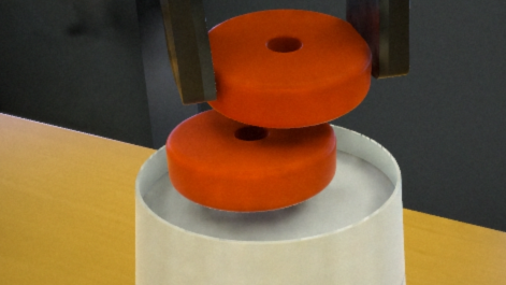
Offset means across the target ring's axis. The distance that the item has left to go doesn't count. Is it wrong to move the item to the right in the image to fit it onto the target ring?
Yes
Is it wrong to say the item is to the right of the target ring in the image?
No
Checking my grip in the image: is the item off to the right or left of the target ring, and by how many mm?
Right, 8 mm
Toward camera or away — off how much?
5 mm away from the camera.
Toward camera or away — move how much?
5 mm toward the camera.
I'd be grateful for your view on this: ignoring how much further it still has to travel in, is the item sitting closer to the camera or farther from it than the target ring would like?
farther
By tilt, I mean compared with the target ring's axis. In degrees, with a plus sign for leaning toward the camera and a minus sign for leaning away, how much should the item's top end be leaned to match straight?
-9.8°
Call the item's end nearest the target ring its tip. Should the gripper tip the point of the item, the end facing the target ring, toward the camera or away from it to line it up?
Toward the camera
